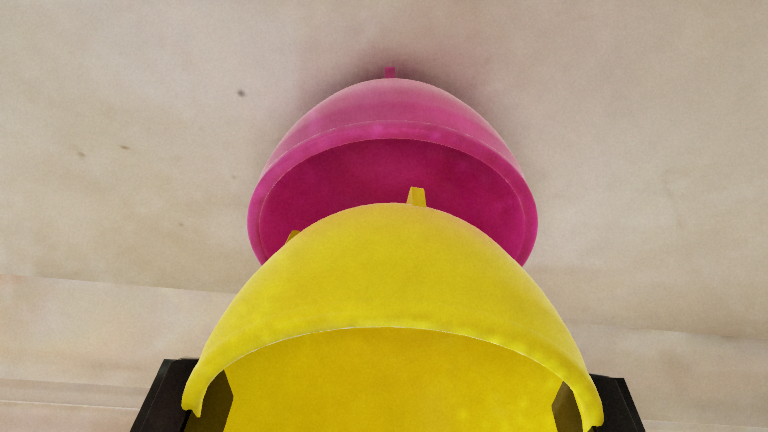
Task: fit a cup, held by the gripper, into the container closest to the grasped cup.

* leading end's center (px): (393, 273)
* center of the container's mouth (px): (391, 247)
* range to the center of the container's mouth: 9.3 cm
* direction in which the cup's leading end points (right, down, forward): [0.03, -0.62, 0.78]
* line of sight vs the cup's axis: 46°
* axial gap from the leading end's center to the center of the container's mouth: 4.6 mm
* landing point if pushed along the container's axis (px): (393, 256)
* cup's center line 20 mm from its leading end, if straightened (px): (393, 366)
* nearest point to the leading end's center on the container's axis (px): (391, 264)
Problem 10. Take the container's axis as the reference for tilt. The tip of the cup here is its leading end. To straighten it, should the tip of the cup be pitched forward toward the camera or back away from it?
The tip should be pitched forward toward the camera.
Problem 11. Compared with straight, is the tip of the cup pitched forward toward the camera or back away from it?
The tip is pitched back away from the camera.
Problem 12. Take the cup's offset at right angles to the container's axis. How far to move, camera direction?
2.9 mm toward the camera.
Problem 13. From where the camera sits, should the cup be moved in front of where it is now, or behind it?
in front
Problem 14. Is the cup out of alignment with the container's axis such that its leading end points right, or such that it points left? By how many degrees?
right, 1°
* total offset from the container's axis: 2.9 mm
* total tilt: 7°
